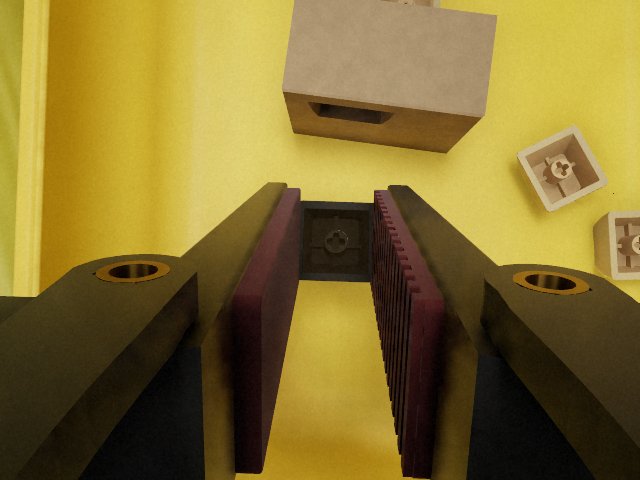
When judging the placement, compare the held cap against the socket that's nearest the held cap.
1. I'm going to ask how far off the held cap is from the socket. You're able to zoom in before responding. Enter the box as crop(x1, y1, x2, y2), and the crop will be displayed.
crop(180, 90, 440, 350)
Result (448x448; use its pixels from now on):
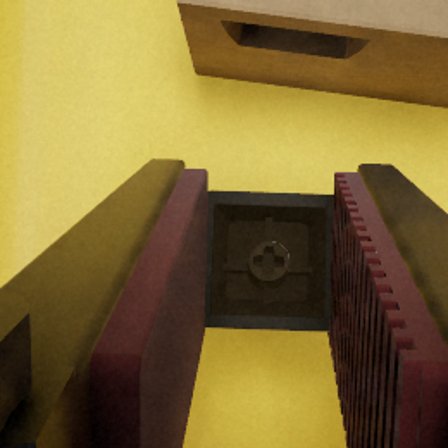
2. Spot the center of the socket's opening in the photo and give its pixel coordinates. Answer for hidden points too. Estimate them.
[293, 41]
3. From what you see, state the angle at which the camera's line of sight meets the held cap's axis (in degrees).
73°
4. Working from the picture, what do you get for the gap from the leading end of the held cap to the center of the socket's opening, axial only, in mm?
21.9 mm
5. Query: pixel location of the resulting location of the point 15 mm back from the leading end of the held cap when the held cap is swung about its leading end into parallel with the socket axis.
[254, 311]
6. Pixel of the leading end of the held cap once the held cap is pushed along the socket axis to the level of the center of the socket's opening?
[291, 41]
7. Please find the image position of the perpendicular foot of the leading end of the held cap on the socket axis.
[271, 201]
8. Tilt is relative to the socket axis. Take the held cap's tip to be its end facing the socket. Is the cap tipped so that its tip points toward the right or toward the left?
Its tip points toward the left.
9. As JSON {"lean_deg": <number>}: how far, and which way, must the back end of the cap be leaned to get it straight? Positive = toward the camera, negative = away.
{"lean_deg": -11}
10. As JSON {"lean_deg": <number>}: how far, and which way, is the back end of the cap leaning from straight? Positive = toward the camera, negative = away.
{"lean_deg": 11}
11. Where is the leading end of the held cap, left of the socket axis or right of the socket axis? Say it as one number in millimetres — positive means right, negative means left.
-0.2
